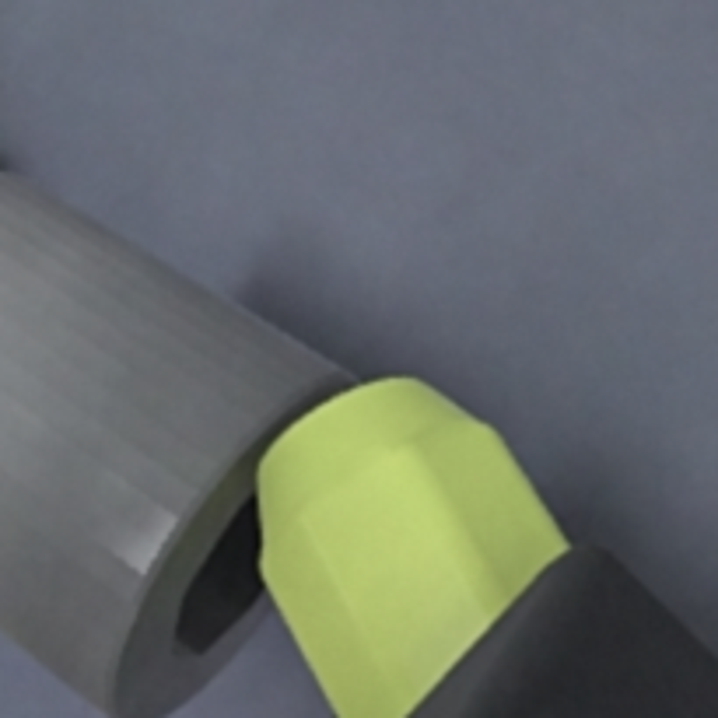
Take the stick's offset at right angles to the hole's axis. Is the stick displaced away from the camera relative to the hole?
No
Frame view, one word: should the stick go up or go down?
down
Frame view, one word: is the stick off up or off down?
up
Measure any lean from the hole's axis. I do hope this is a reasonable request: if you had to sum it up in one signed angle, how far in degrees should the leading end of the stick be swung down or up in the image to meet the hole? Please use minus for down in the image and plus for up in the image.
-26.0°
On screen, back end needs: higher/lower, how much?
Higher, 26.0°
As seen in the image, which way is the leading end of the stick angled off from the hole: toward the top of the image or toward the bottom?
top
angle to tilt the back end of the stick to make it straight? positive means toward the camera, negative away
-6.9°
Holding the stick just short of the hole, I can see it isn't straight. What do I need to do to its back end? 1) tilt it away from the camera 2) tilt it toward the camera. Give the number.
1
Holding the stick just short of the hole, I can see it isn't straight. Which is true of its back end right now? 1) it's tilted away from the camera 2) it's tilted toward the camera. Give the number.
2
